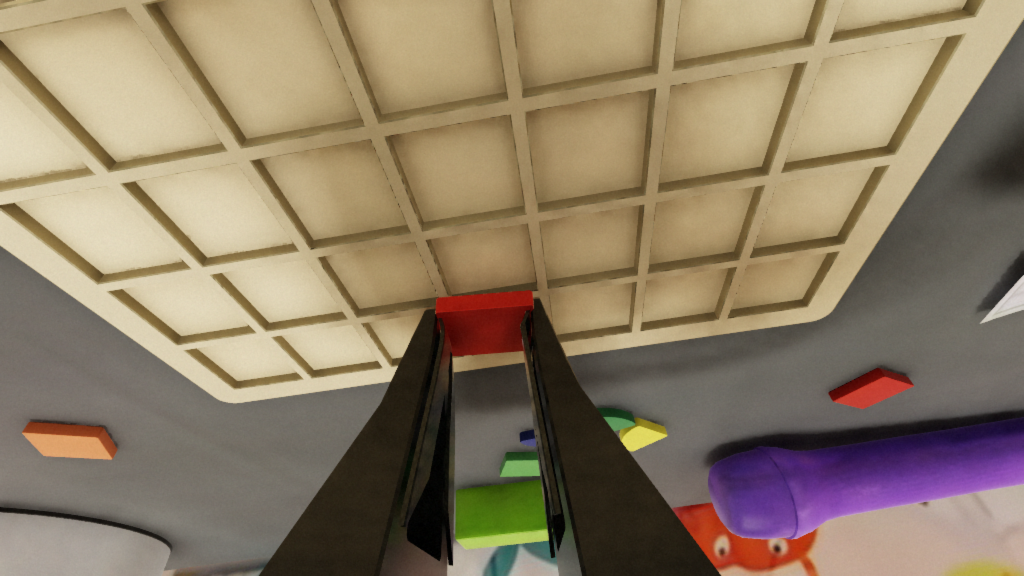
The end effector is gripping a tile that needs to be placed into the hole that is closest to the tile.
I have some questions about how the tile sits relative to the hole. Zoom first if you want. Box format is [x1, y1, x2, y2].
[370, 180, 580, 390]
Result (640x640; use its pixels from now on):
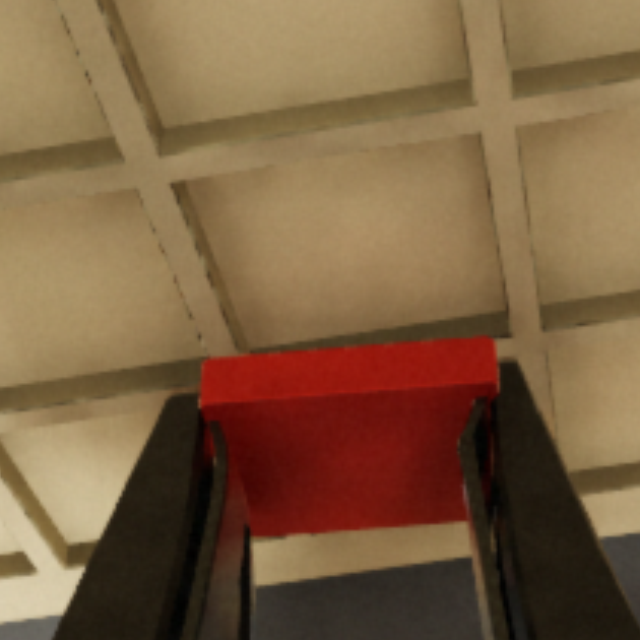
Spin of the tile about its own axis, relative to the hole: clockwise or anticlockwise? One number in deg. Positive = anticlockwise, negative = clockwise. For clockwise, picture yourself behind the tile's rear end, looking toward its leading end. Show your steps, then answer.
Across its leading end, its midline runs from (227, 431) to (498, 410)
Matched to the hole, that would run from (229, 436) to (497, 404)
So it's rolled about 4° clockwise
Final answer: -4
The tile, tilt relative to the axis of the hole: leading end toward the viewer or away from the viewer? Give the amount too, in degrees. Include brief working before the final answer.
Leading end at (362, 421)
10 mm back along its center line: (365, 517)
If it were straight, that would be at (367, 511)
The difference has a component of 6.6 px away from the viewer
At about 6.33 px/mm, that's 6.6 / 6.33 = 1.0 mm
Its rear end leans asin(1.0 / 10) = 6° that way, so its leading end points toward the viewer
Final answer: Toward, 6°
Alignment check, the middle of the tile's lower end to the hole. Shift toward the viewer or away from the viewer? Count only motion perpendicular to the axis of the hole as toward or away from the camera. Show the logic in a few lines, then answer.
Leading end at (362, 421), hole at (354, 265)
Gap along the axis ≈ 10.2 mm
Pushed straight in, it lands at (358, 337)
Its miss has a component of 72.7 px away from the viewer
Scale that way ≈ 7.13 px/mm
Offset = 72.7 / 7.13 = 10.2 mm
Final answer: Toward
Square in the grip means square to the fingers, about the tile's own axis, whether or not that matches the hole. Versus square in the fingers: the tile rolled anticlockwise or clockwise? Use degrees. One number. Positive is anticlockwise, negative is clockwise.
1
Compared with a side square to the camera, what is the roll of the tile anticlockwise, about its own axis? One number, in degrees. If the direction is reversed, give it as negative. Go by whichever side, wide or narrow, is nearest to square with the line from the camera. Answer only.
5
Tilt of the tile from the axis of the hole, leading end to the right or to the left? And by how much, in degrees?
Right, 1°
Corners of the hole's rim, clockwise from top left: (171, 183), (479, 133), (511, 336), (248, 375)
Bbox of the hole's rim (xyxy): [171, 133, 511, 375]
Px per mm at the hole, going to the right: 10.9
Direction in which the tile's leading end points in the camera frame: [-0.05, -0.82, 0.58]
